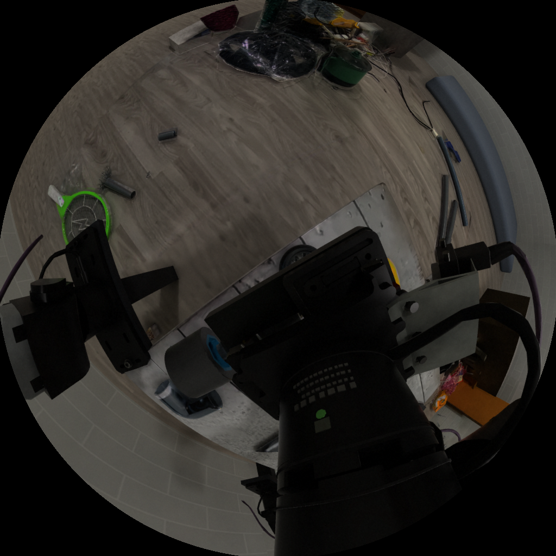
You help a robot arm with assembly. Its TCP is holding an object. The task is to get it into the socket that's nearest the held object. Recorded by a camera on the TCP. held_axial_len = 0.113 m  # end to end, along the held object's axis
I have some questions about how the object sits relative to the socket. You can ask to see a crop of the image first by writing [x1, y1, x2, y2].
[160, 320, 260, 420]
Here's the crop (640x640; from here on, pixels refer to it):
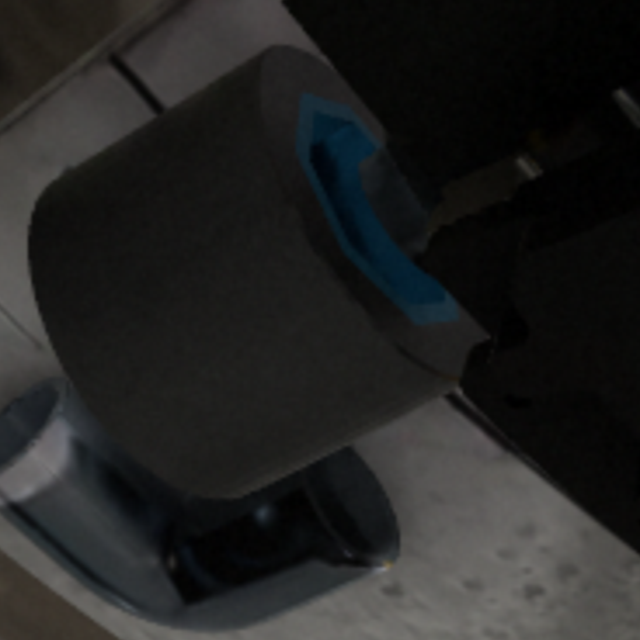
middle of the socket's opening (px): [379, 208]
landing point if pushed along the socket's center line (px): [392, 228]
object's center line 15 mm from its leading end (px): [487, 162]
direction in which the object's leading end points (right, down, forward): [-0.79, 0.58, -0.17]
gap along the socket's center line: 2.4 mm
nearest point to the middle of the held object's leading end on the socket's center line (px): [392, 200]
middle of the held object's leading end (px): [405, 220]
